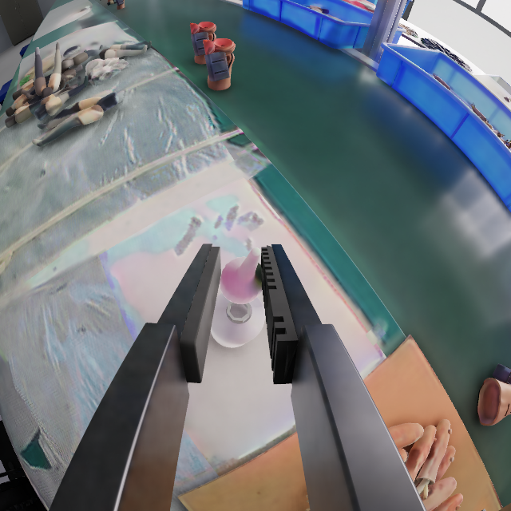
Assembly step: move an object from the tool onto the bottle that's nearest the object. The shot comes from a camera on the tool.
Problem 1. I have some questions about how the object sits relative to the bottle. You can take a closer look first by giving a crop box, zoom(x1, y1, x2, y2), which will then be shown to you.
zoom(160, 220, 290, 350)
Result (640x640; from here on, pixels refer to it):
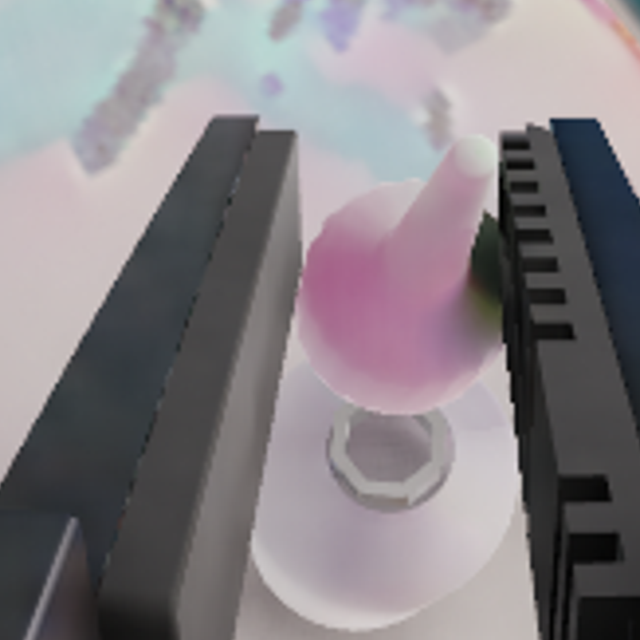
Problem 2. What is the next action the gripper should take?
Tilt the object's tail end 6 degrees left and 2 degrees toward the top of the picture, pivoting on its leading end. Move the object 0.7 mm left and 2.6 mm toward the bottom of the picture. Then push it straight on.
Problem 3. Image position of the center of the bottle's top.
(388, 439)
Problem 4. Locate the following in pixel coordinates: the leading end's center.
(395, 315)
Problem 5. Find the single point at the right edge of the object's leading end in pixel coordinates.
(497, 320)
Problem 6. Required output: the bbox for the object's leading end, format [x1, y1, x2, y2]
[293, 217, 497, 418]
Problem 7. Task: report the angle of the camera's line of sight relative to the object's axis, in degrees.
16 degrees
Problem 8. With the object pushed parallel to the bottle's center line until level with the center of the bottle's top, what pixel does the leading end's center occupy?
(395, 415)
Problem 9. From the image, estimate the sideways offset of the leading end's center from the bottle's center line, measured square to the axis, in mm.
2.7 mm
